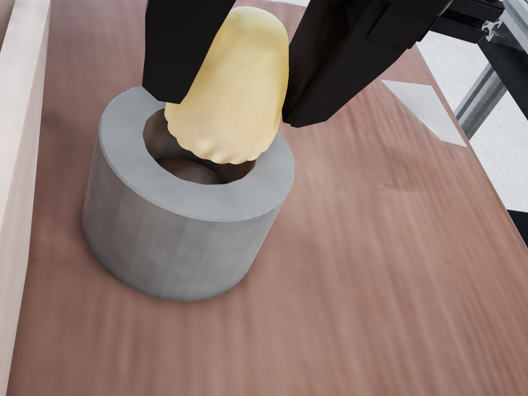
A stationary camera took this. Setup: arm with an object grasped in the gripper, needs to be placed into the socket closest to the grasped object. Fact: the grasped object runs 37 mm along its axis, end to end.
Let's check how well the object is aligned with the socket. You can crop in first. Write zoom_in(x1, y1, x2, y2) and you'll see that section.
zoom_in(40, 0, 330, 290)
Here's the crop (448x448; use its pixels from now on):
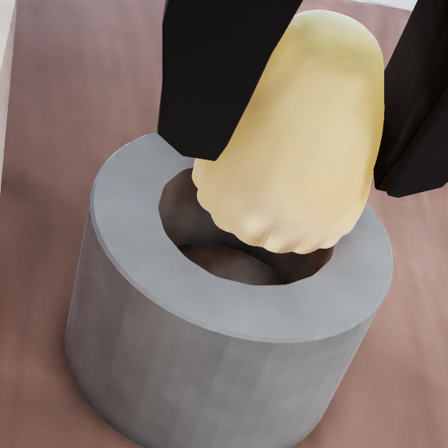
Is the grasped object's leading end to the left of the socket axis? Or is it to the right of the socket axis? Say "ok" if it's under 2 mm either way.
Right
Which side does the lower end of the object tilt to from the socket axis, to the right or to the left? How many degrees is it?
Left, 2 degrees
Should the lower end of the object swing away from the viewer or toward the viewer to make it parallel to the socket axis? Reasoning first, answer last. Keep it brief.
Lower end at (274, 195)
30 mm back along its center line: (329, 66)
If it were straight, that would be at (325, 56)
The difference has a component of 6.6 px toward the viewer
At about 3.1 px/mm, that's 6.6 / 3.1 = 2.1 mm
Its upper end leans asin(2.1 / 30) = 4° that way, so its lower end points away from the viewer
Answer: Toward
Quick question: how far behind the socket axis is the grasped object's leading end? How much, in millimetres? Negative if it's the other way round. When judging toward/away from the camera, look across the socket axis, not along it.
4.7
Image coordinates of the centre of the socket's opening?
(249, 221)
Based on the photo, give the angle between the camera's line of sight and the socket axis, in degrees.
50 degrees
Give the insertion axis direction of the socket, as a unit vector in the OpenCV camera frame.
[-0.32, 0.67, 0.67]
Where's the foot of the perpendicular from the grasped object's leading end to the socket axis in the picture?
(255, 205)
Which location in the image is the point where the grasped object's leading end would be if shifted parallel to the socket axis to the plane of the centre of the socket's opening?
(268, 211)
